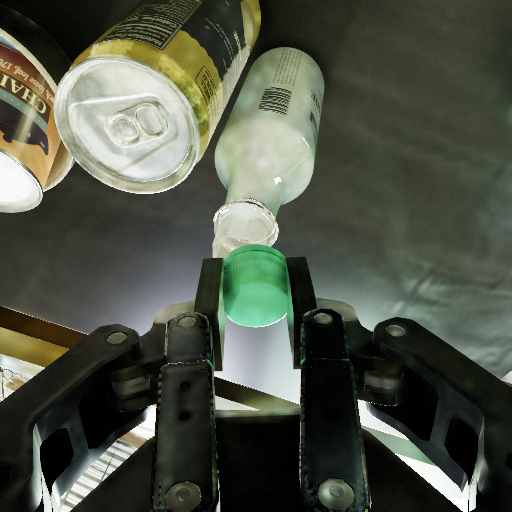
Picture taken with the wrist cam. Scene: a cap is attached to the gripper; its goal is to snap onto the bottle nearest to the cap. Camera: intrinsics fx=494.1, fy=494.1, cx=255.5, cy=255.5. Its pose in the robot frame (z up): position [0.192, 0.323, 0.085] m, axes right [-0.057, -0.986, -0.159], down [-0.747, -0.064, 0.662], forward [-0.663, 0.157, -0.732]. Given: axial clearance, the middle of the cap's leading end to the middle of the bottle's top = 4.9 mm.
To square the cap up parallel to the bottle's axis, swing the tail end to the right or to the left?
left
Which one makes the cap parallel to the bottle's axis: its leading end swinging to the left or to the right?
right
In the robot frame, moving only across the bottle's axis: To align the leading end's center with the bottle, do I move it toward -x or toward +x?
+x
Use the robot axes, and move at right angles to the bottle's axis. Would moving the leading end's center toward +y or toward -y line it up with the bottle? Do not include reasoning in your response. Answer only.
+y
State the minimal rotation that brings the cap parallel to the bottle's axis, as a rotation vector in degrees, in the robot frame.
[-10, 0, 0]
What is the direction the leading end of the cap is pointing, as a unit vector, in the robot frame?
[0.00, 0.17, -0.99]
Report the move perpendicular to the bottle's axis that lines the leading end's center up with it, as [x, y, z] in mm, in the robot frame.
[2.0, 7.4, 0.0]
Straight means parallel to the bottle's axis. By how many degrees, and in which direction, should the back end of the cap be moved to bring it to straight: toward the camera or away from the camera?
3°, away from the camera
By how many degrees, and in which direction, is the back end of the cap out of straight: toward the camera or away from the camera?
3°, toward the camera
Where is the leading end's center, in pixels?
(255, 269)
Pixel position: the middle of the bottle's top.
(237, 255)
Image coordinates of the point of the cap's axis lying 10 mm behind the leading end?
(255, 288)
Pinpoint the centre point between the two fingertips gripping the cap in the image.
(255, 280)
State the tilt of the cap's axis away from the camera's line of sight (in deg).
43
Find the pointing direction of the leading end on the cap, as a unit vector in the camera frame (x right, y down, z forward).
[-0.01, -0.66, 0.75]
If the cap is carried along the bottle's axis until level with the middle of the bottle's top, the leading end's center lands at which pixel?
(257, 260)
